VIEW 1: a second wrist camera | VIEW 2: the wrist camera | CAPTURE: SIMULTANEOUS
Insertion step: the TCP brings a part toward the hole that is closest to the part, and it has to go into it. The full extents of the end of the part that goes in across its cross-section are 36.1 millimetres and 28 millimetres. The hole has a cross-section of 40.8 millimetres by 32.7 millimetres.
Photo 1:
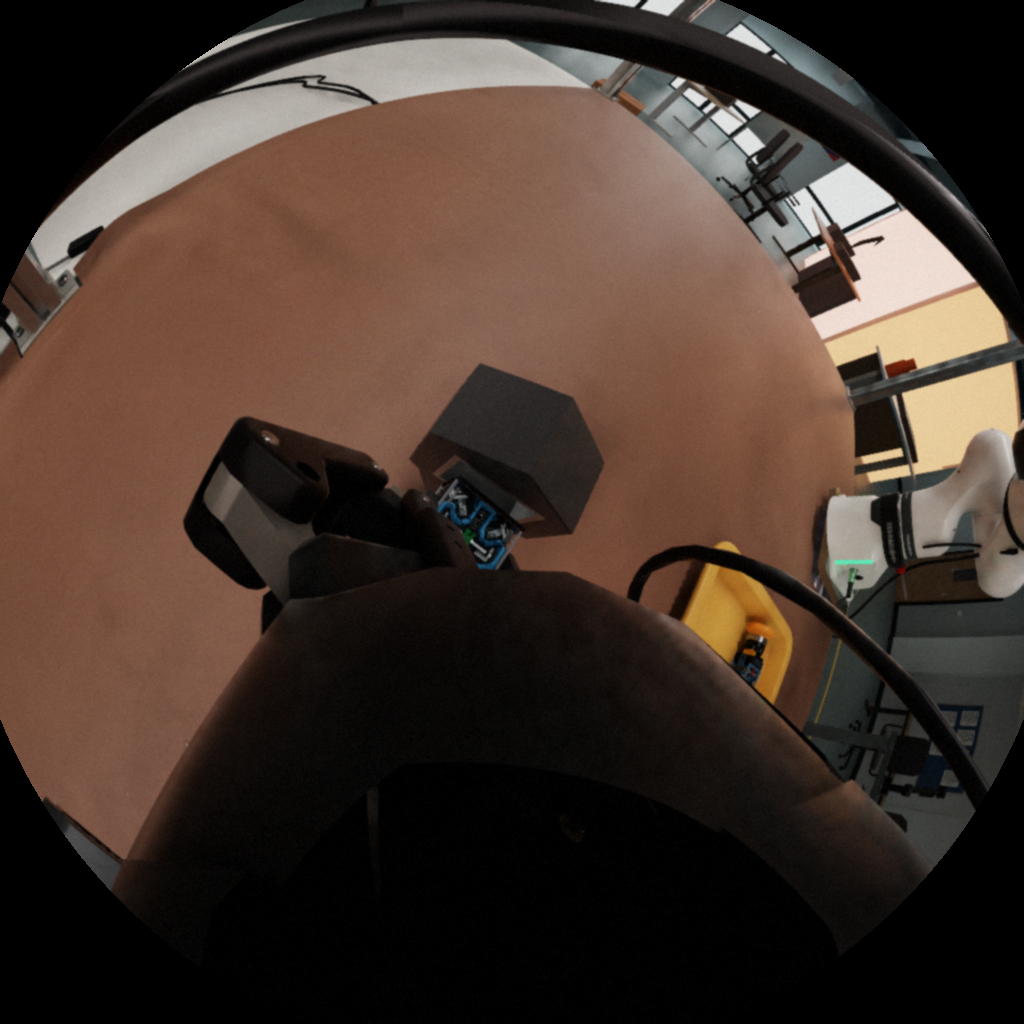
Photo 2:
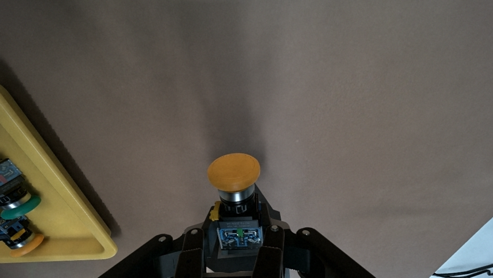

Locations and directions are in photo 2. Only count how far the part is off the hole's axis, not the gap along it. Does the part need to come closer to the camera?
No.

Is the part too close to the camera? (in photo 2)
Yes.

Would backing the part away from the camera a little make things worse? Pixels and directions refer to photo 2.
No

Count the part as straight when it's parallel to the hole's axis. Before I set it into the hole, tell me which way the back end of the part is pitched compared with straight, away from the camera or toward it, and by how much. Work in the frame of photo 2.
Away from the camera by 2.6°

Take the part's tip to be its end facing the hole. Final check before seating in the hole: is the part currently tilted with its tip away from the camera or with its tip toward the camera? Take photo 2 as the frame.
It is tilted with its tip 2.6° toward the camera.

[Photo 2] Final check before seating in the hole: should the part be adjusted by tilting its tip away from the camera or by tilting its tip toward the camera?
It should be adjusted by tilting its tip 2.6° away from the camera.

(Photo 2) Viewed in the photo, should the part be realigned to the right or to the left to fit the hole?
Right

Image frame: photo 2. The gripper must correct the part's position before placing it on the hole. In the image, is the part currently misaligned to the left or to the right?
To the left

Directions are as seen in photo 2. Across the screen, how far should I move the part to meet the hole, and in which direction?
1.0 mm to the right

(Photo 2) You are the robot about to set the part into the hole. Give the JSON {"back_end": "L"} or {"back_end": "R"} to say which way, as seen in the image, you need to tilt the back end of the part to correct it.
{"back_end": "L"}
